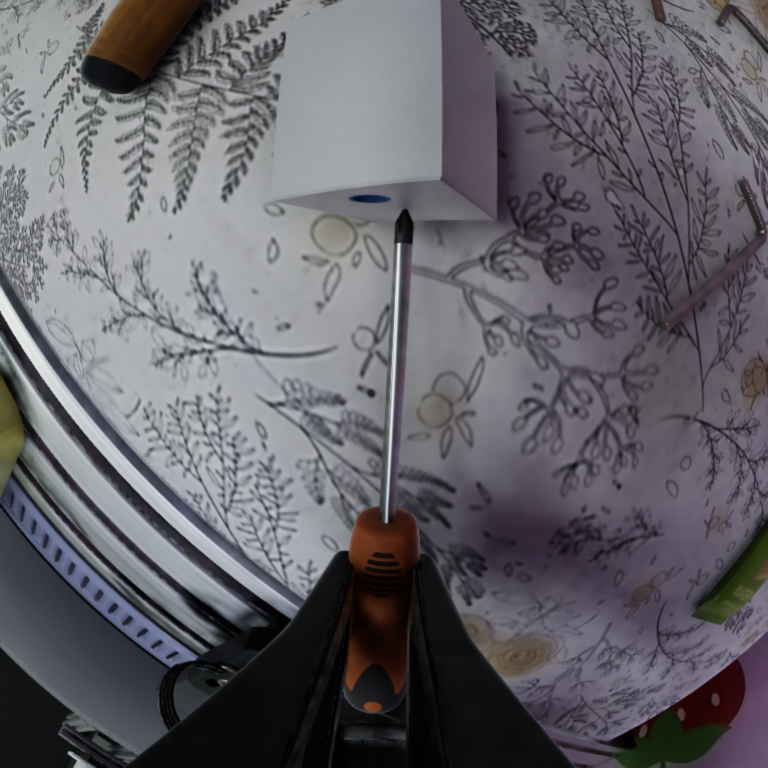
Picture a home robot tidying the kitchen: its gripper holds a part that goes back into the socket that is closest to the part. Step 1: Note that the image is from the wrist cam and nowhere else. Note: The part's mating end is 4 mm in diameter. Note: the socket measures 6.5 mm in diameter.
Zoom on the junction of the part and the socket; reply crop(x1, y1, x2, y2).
crop(360, 190, 510, 340)
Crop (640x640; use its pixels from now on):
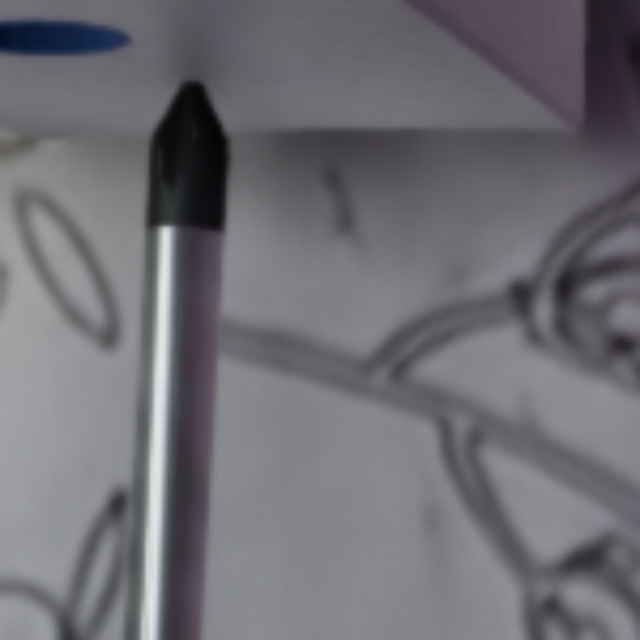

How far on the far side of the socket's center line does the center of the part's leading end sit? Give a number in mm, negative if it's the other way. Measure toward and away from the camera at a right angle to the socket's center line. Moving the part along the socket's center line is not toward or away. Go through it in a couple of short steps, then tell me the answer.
Leading end at (192, 83), socket at (41, 38)
Gap along the axis ≈ 0.3 mm
Pushed straight in, it lands at (193, 78)
Its miss has a component of 35.6 px to the far side
Scale that way ≈ 4.03 px/mm
Offset = 35.6 / 4.03 = 8.8 mm
Answer: 8.8

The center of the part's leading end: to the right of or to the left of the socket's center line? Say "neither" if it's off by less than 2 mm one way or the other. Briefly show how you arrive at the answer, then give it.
Leading end at (192, 83), socket at (41, 38)
Gap along the axis ≈ 0.3 mm
Pushed straight in, it lands at (193, 78)
Its miss has a component of 152.4 px right
Scale that way ≈ 21.33 px/mm
Offset = 152.4 / 21.33 = 7.1 mm
Answer: right

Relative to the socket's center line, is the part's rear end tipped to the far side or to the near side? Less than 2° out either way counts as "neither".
near side

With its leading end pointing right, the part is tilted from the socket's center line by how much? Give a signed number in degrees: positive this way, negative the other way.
1
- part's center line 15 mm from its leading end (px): (176, 376)
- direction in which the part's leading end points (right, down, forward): [0.05, -0.98, -0.21]
